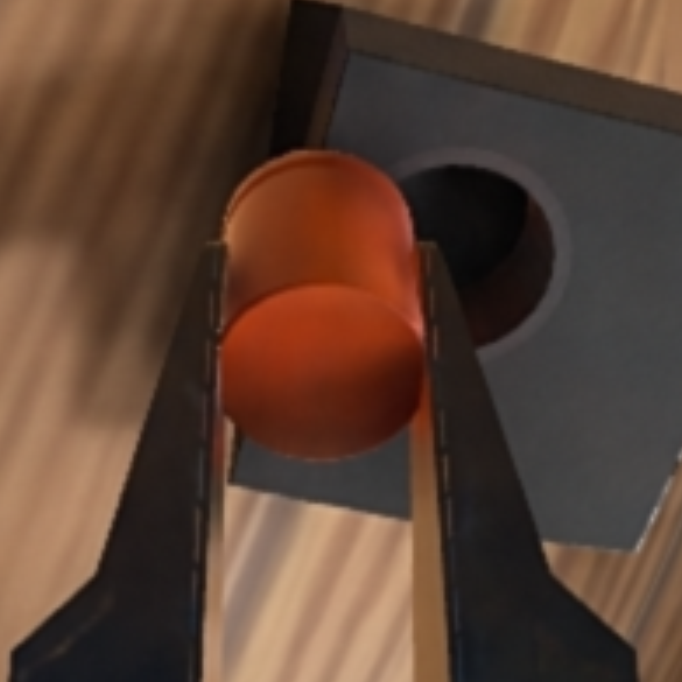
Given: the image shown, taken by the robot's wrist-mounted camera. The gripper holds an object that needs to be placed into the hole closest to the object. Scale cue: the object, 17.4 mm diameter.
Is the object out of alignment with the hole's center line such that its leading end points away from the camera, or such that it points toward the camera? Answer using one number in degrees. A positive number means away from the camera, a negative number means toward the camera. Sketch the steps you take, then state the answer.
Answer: If it were straight, the object would be seen about 22° from end-on
It's seen about 27° from end-on
Its back end leans 27 - 22 = 5° away from the camera, so its leading end points toward the camera
So: -5

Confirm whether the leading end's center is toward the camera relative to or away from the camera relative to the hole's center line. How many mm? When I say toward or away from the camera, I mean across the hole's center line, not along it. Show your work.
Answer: Leading end at [317, 235], hole at [453, 262]
Gap along the axis ≈ 0.8 mm
Pushed straight in, it lands at [317, 231]
Its miss has a component of 51.5 px toward the camera
Scale that way ≈ 9.71 px/mm
Offset = 51.5 / 9.71 = 5.3 mm
So: Toward, 5.3 mm
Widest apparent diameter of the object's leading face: 187 px
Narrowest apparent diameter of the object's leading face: 166 px
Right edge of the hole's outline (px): [554, 244]
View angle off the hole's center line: 25°
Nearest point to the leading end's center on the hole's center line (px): [453, 265]
